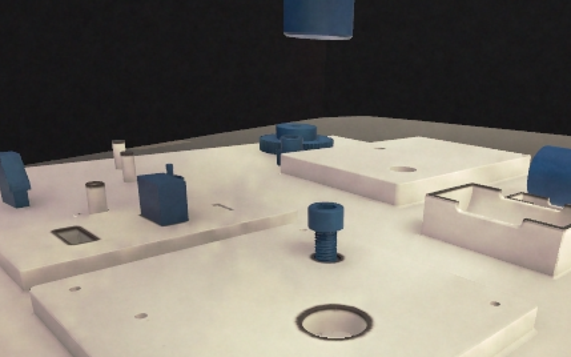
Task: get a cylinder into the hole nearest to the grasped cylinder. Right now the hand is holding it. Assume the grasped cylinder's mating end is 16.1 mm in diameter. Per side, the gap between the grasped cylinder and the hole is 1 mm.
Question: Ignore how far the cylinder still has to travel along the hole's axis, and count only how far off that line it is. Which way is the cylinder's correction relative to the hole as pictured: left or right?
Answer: Right
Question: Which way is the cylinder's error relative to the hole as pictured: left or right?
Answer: Left
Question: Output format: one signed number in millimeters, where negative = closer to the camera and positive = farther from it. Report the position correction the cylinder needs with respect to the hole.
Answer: -3.4
